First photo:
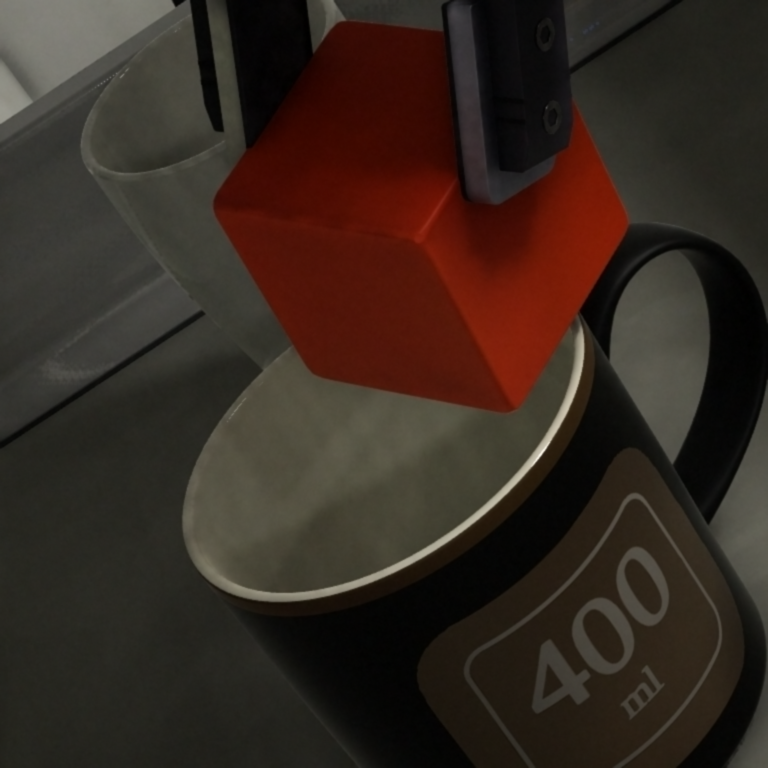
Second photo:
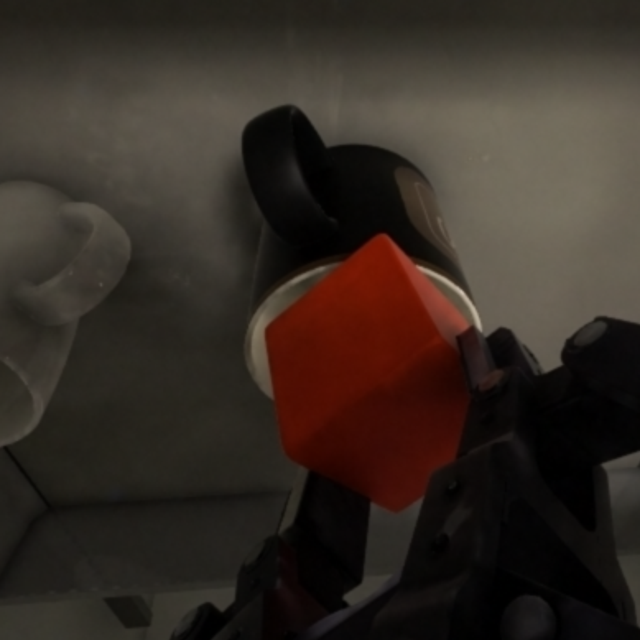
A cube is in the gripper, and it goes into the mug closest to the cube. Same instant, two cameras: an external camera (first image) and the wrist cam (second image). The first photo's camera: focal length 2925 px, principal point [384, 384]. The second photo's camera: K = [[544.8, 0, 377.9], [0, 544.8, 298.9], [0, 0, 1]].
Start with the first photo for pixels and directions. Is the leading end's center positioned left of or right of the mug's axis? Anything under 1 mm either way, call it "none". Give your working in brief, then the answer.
Leading end at [471, 301], mug at [377, 427]
Gap along the axis ≈ 12.7 mm
Pushed straight in, it lands at [501, 347]
Its miss has a component of 147.0 px right
Scale that way ≈ 5.1 px/mm
Offset = 147.0 / 5.1 = 28.8 mm
Answer: Right

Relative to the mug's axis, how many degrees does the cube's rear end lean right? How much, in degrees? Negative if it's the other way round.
3

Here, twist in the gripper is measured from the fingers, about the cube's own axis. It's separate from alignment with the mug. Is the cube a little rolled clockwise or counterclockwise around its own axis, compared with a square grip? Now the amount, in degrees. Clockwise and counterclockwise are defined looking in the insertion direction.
Clockwise, 1°

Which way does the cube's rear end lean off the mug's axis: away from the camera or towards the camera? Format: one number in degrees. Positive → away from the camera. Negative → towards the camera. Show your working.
If it were straight, the cube would be seen about 58° from end-on
It's seen about 48° from end-on
Its rear end leans 58 - 48 = 10° towards the camera, so its leading end points away from the camera
Answer: -10
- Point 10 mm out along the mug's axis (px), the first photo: [353, 391]
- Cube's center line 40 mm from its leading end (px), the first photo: [396, 159]
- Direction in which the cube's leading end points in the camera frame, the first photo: [0.37, 0.63, 0.68]
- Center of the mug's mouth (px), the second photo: [365, 353]
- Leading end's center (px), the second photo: [368, 321]
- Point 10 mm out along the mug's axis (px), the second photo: [366, 373]
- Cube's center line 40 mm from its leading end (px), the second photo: [405, 411]
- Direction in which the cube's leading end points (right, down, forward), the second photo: [-0.27, -0.59, 0.76]
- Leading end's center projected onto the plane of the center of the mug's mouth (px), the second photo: [365, 296]

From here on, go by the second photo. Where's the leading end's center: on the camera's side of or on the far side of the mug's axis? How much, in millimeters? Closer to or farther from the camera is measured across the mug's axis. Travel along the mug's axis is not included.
Camera's side, 28.7 mm

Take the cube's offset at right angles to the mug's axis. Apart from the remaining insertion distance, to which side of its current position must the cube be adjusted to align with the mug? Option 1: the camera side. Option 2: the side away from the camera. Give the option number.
2
